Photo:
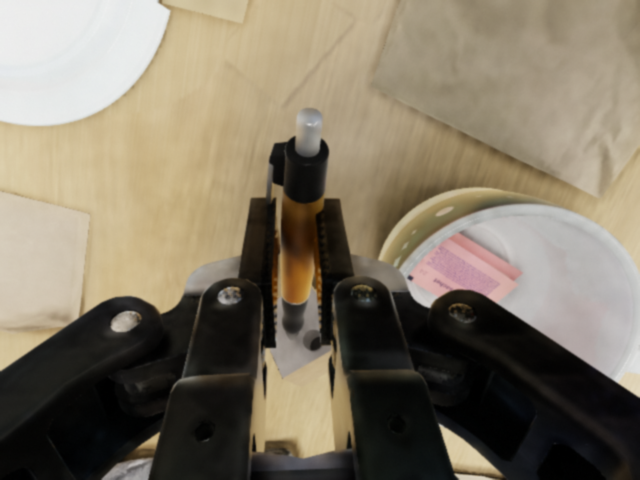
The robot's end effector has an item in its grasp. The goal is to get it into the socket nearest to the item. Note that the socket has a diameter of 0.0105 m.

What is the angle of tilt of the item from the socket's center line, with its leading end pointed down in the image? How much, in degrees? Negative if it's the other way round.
8.1

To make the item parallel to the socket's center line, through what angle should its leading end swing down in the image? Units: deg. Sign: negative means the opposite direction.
-8.1

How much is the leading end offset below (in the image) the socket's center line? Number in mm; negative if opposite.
-1

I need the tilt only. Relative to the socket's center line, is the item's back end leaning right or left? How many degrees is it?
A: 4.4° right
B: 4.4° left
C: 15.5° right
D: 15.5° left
C

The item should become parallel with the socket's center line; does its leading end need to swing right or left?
Right

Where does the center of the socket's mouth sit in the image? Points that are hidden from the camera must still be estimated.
(313, 340)

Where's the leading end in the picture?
(291, 337)

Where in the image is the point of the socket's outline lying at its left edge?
(302, 340)

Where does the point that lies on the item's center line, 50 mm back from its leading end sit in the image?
(295, 294)

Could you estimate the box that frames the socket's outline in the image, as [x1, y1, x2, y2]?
[302, 329, 323, 350]

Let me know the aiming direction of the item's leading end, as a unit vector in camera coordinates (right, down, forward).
[-0.08, 0.54, 0.84]

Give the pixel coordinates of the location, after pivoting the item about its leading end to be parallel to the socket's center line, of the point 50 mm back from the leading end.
(259, 312)

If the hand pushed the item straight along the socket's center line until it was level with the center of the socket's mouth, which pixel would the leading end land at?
(293, 339)
